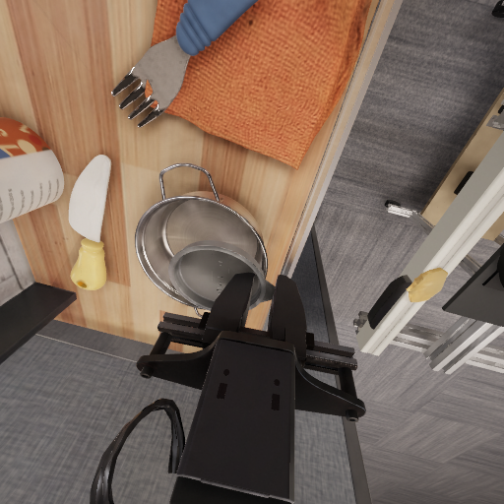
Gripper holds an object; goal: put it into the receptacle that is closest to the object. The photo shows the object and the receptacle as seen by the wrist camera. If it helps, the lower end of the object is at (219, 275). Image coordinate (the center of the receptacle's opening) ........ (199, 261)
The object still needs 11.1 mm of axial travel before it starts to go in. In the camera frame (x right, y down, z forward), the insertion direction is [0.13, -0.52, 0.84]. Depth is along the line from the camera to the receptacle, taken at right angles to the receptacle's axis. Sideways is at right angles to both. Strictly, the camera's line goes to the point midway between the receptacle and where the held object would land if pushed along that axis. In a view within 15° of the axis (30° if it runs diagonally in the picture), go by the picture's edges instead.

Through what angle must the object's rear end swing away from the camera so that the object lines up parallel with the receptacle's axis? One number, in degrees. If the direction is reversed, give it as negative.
-8
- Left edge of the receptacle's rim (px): (137, 232)
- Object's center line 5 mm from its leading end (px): (217, 280)
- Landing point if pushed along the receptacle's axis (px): (223, 265)
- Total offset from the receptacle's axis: 17.5 mm
